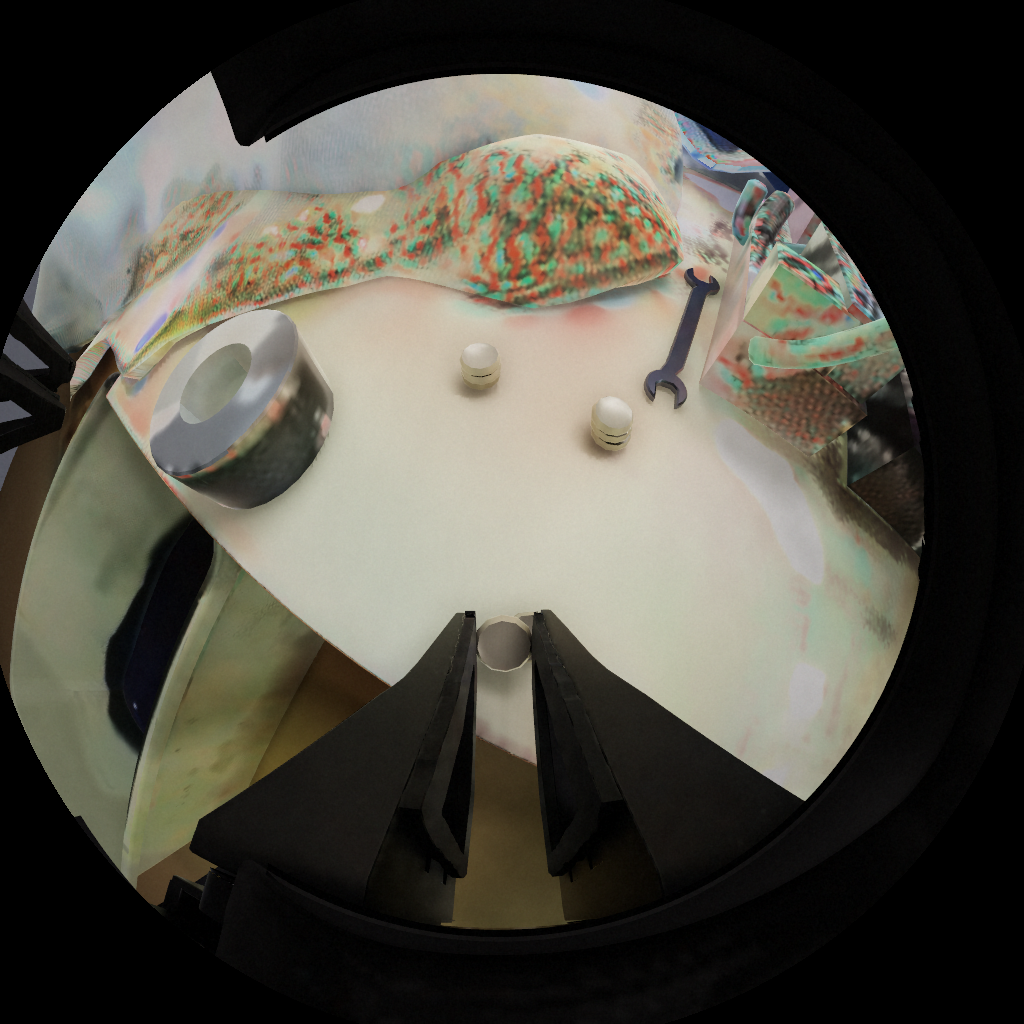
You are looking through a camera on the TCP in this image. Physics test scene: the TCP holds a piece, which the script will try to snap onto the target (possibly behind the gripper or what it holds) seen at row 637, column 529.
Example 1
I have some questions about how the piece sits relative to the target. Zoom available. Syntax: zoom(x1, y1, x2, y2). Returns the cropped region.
zoom(430, 530, 610, 710)
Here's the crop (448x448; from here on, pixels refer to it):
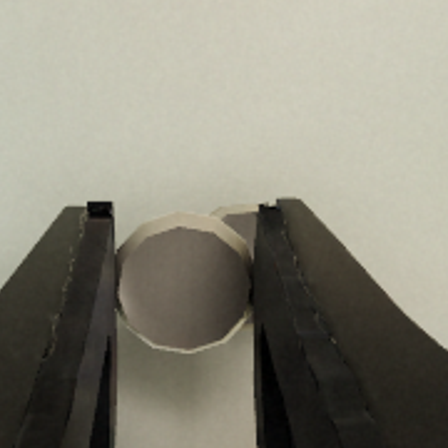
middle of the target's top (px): (248, 268)
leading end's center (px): (183, 277)
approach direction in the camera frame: [-0.02, 0.31, 0.95]
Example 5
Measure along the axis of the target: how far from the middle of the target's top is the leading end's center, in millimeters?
Unclear from nearly end-on: roughly 1 to 13 mm. A side view would settle it.
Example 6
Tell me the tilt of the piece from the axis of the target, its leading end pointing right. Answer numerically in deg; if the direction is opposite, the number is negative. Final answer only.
-1
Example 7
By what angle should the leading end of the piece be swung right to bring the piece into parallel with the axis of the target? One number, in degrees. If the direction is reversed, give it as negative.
+1
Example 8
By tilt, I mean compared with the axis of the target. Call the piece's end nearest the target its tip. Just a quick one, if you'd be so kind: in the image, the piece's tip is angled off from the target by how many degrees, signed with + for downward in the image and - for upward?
-15°
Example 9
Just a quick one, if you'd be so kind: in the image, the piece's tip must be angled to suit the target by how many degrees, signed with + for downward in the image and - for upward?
+15°
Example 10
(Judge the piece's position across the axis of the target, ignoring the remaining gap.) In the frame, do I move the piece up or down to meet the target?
up
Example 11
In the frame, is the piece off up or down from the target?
down
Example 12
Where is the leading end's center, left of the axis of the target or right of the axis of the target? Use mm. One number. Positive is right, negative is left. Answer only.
-8
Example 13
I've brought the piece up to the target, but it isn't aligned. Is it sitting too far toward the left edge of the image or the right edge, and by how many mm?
The left edge, 8 mm
